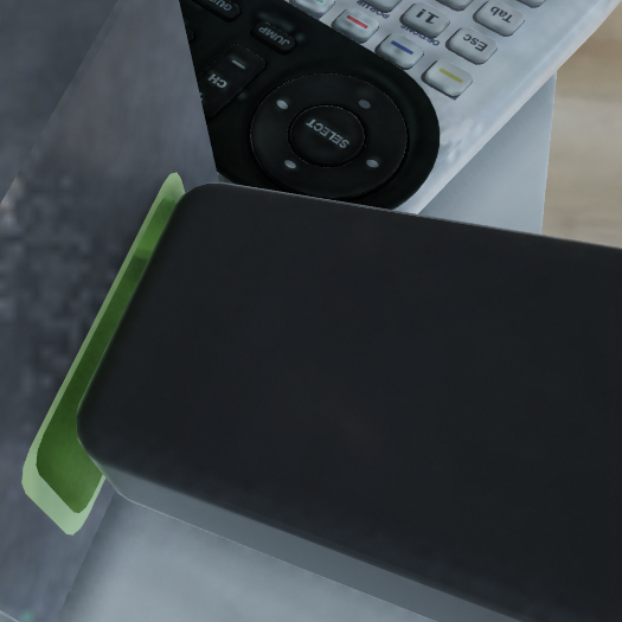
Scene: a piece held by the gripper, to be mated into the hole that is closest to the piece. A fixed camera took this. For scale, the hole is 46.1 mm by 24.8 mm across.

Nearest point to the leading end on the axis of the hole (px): [130, 357]
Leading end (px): [141, 332]
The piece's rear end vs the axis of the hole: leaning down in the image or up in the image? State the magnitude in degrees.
Up, 1°
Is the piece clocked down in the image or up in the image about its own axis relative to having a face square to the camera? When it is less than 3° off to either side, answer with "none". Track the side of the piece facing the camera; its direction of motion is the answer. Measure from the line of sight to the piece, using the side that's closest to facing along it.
Up
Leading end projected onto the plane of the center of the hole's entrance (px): [136, 331]
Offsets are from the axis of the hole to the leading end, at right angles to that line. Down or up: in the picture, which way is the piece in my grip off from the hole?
up
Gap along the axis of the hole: 1.0 mm
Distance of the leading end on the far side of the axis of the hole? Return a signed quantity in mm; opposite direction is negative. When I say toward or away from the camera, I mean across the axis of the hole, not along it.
+1.7
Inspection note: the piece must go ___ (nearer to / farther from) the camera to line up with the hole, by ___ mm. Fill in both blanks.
Nearer to, 1.7 mm
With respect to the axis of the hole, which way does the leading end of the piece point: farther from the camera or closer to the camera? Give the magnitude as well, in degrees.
Farther, 1°
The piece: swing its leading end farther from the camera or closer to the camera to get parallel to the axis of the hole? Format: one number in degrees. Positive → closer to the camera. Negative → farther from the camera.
+1
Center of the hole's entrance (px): [124, 355]
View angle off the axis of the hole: 68°
